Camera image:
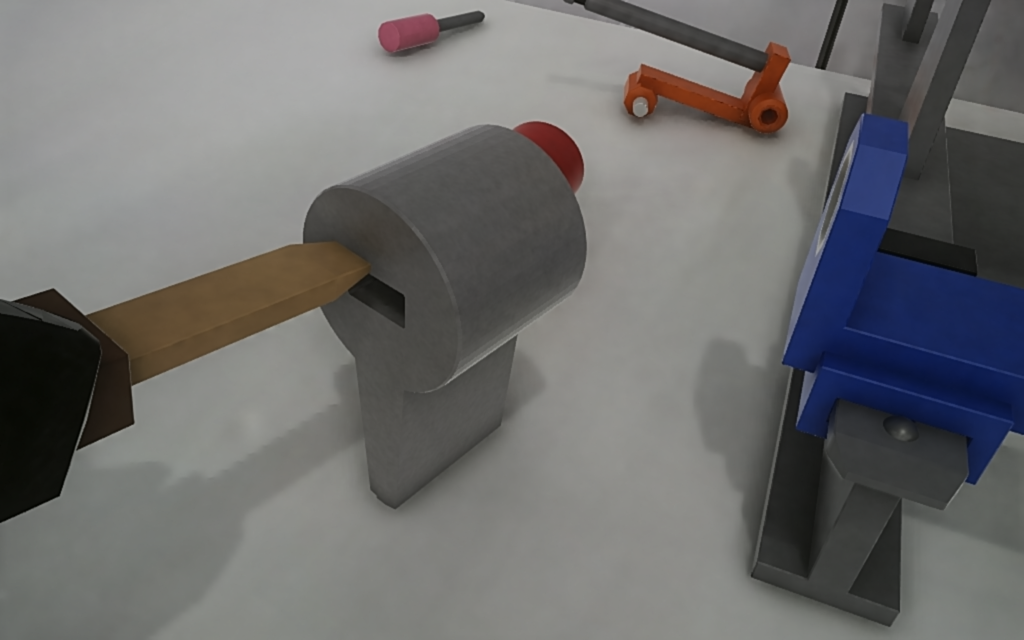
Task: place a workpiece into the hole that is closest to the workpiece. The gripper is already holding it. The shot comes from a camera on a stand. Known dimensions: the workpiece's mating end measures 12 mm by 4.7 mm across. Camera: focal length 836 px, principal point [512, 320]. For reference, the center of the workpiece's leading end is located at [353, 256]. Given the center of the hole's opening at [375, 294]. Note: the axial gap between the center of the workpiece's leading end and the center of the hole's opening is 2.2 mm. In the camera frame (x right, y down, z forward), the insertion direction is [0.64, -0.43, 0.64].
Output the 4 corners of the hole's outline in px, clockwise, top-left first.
[346, 259], [405, 295], [405, 329], [348, 293]
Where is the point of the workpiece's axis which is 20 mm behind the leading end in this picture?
[255, 293]
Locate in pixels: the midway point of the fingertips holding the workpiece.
[10, 359]
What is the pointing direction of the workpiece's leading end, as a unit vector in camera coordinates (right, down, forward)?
[0.62, -0.34, 0.70]
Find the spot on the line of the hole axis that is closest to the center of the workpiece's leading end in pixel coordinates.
[366, 299]
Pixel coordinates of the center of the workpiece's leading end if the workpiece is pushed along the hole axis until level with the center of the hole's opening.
[363, 251]
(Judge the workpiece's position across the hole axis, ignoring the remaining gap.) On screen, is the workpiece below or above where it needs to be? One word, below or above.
above
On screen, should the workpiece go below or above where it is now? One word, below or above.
below
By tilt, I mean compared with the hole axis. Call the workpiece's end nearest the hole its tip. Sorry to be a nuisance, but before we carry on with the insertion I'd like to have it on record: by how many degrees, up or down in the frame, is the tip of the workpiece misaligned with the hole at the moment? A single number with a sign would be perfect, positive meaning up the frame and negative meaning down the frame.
-5°
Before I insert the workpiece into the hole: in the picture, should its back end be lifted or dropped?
Dropped
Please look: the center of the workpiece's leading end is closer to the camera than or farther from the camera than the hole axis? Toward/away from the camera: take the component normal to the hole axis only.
closer
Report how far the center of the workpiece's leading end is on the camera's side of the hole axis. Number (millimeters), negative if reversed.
+3.2
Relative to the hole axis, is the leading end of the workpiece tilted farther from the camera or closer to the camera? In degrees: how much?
5° farther
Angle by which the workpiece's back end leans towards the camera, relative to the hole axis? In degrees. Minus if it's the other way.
+5
